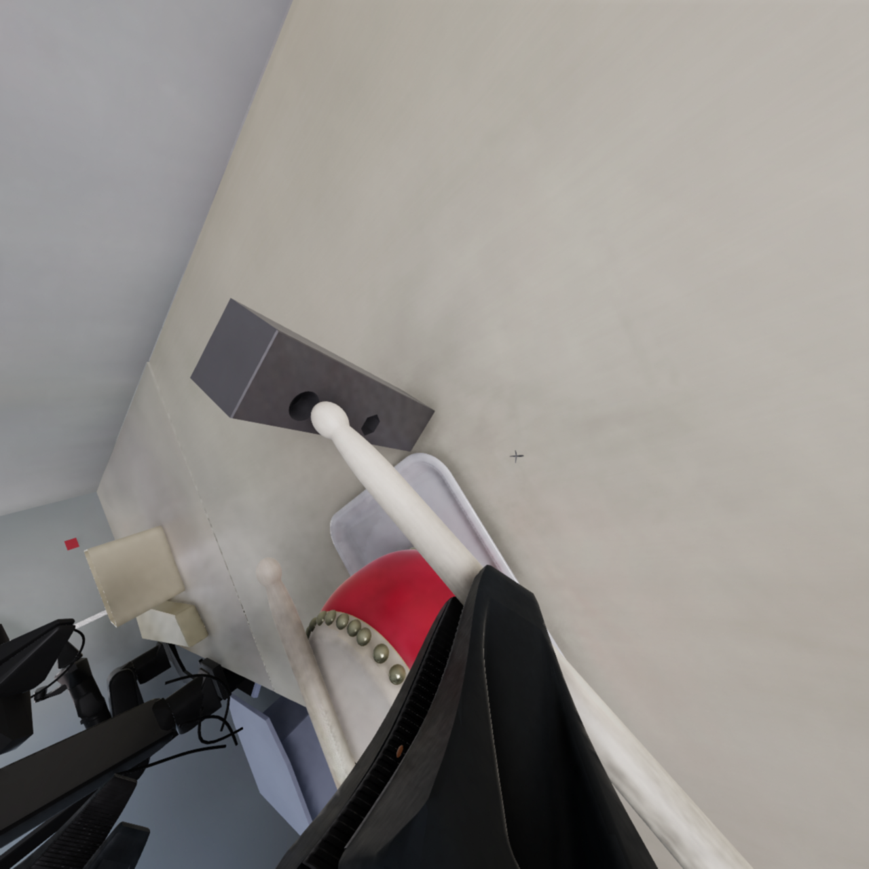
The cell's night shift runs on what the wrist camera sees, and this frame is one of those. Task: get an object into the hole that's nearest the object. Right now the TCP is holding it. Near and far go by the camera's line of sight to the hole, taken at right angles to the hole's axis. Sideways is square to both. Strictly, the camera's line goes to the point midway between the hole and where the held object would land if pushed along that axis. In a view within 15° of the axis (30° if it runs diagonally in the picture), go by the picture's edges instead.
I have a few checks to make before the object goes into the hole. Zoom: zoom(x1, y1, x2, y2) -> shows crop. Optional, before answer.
zoom(250, 340, 400, 490)
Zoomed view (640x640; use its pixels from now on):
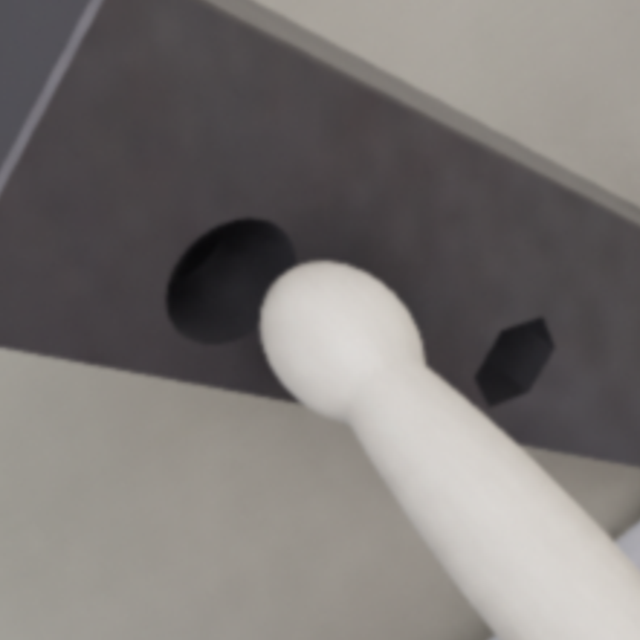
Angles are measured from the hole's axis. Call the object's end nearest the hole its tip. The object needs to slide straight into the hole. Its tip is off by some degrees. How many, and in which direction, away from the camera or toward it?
9 degrees, toward the camera.
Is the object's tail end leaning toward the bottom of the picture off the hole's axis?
Yes
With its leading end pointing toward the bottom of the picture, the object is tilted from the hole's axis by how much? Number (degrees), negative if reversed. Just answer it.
-9
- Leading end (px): [289, 281]
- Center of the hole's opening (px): [233, 282]
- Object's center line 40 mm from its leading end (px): [520, 547]
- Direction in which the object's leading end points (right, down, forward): [-0.67, -0.68, 0.29]
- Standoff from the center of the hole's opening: 5.8 mm
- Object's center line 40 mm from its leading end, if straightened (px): [544, 481]
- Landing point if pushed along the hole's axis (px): [257, 255]
